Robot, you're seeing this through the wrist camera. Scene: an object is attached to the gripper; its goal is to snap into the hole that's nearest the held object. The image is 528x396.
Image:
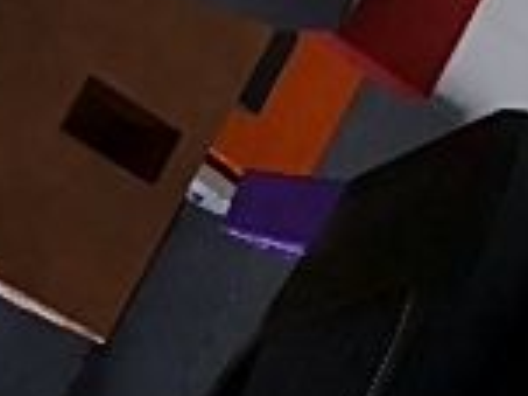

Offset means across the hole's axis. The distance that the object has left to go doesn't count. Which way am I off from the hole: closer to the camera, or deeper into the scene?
Deeper into the scene.

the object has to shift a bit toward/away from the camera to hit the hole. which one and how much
toward, 4 mm

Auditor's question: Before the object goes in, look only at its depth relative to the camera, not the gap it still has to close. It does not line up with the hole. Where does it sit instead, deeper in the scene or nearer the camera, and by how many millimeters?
Deeper in the scene, 4 mm

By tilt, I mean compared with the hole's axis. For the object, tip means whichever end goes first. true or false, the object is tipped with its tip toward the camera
false

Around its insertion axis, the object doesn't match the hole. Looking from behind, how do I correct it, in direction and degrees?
Clockwise by 7.1°

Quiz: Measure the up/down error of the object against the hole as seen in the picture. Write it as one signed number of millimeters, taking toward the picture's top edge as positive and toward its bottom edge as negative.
-5 mm

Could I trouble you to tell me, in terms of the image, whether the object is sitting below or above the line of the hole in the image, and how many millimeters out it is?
Below, 5 mm
